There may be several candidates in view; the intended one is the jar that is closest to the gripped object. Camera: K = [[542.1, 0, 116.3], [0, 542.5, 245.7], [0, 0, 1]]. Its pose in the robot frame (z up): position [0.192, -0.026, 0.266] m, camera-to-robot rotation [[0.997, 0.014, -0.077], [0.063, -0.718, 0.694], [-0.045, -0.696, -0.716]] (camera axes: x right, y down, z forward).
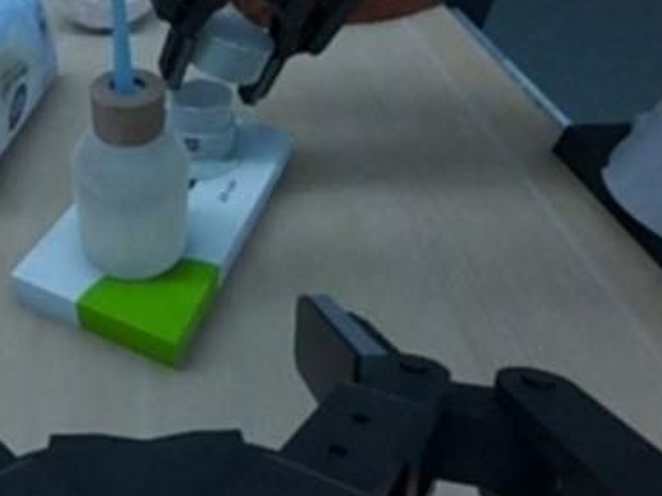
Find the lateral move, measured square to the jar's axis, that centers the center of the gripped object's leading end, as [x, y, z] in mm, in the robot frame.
[-12.0, -0.2, 0.0]
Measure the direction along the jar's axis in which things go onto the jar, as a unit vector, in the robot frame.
[0.00, 0.00, -1.00]
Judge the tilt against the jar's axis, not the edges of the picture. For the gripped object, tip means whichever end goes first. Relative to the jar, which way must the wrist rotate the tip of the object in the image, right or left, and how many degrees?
Right, 18 degrees
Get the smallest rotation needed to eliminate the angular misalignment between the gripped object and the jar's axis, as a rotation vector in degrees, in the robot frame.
[2, -19, 0]
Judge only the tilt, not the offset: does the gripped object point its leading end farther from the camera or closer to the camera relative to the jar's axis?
Closer
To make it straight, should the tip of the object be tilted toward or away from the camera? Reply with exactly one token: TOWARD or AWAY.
AWAY
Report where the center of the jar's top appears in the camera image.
[200, 93]
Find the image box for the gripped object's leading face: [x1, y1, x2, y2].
[183, 42, 258, 84]
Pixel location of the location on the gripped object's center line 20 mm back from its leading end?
[233, 34]
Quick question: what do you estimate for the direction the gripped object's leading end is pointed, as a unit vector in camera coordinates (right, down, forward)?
[-0.28, 0.68, 0.67]
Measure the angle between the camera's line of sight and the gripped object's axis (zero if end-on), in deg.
69°
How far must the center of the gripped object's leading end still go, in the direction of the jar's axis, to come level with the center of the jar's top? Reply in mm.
23 mm
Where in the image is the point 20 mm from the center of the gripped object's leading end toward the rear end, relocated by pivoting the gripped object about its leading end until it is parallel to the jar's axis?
[223, 33]
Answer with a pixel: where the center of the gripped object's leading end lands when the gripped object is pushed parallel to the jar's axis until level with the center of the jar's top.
[217, 93]
